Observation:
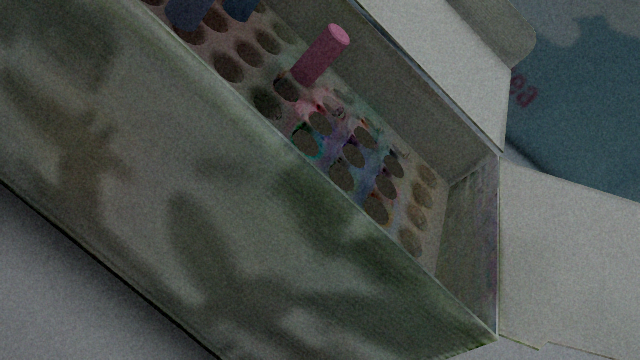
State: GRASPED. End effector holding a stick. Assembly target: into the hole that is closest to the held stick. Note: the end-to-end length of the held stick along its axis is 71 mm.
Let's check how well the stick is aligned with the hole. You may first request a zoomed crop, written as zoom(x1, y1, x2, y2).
zoom(110, 0, 220, 110)
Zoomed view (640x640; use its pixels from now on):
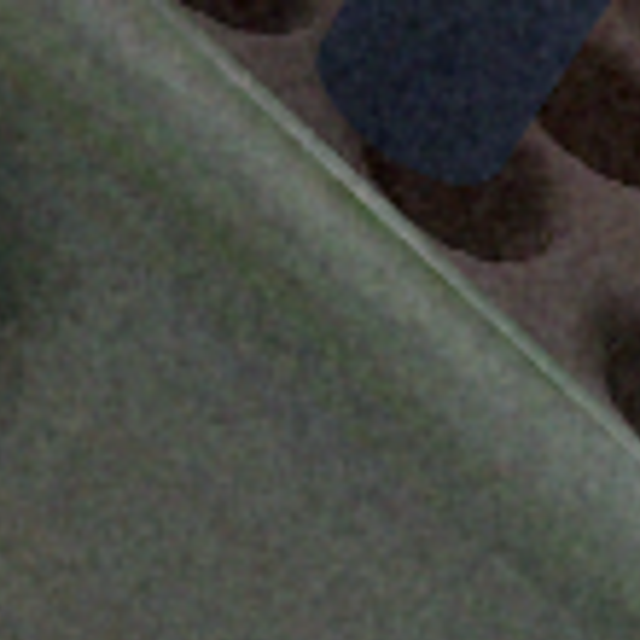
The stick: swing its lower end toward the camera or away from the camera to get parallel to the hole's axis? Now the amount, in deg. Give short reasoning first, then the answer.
If it were straight, the stick would be seen about 58° from end-on
It's seen about 58° from end-on
Its tail end leans 58 - 58 = 0°
Answer: 0°
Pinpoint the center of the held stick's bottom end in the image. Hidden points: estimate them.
[412, 106]
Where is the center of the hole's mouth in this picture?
[459, 186]
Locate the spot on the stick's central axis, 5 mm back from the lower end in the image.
[467, 19]
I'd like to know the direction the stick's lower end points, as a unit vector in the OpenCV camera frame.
[-0.63, 0.52, 0.58]
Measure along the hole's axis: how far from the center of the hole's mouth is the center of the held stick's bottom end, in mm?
2.0 mm
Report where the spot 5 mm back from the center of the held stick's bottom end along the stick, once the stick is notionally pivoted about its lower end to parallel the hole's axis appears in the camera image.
[463, 17]
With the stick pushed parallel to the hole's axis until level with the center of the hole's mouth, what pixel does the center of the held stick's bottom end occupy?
[393, 140]
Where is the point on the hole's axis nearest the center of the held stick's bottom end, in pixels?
[479, 153]
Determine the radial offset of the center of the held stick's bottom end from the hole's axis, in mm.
3.2 mm
